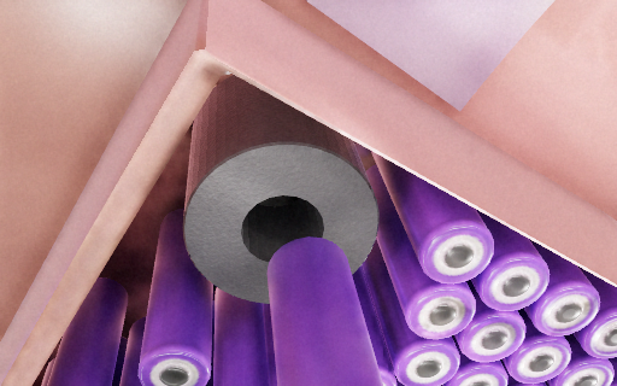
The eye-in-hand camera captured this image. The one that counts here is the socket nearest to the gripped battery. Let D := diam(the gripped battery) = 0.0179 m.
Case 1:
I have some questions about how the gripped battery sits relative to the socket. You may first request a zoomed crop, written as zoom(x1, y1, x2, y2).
zoom(130, 6, 510, 386)
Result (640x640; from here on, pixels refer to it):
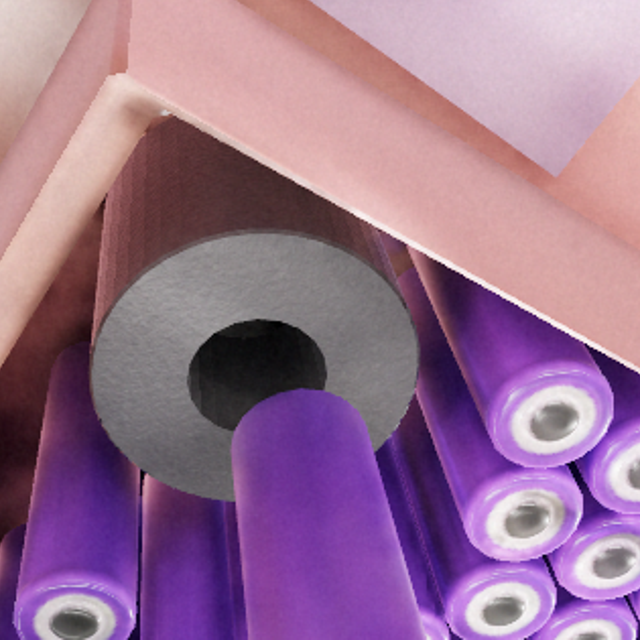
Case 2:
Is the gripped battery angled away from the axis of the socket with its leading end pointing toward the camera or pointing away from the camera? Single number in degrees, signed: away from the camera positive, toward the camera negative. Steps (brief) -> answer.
Leading end at (299, 440)
30 mm back along its center line: (331, 614)
If it were straight, that would be at (331, 617)
The difference has a component of 3.4 px toward the camera
At about 6.42 px/mm, that's 3.4 / 6.42 = 0.5 mm
Its tail end leans asin(0.5 / 30) = 1° that way, so its leading end points away from the camera
So: 1
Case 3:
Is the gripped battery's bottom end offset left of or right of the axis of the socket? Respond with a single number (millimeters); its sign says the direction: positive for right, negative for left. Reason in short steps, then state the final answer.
Leading end at (299, 440), socket at (257, 378)
Gap along the axis ≈ 18.2 mm
Pushed straight in, it lands at (284, 362)
Its miss has a component of 29.2 px right
Scale that way ≈ 6.81 px/mm
Offset = 29.2 / 6.81 = 4.3 mm
So: 4.3
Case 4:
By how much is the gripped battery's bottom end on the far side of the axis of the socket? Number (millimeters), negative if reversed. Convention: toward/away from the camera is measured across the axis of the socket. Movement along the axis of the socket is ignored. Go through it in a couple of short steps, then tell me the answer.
Leading end at (299, 440), socket at (257, 378)
Gap along the axis ≈ 18.2 mm
Pushed straight in, it lands at (284, 362)
Its miss has a component of 11.3 px toward the camera
Scale that way ≈ 5.56 px/mm
Offset = 11.3 / 5.56 = 2.0 mm
So: -2.0
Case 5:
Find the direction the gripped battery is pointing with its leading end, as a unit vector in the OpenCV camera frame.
[-0.12, -0.51, 0.85]
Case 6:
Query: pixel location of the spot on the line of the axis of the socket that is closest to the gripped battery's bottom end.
(268, 458)
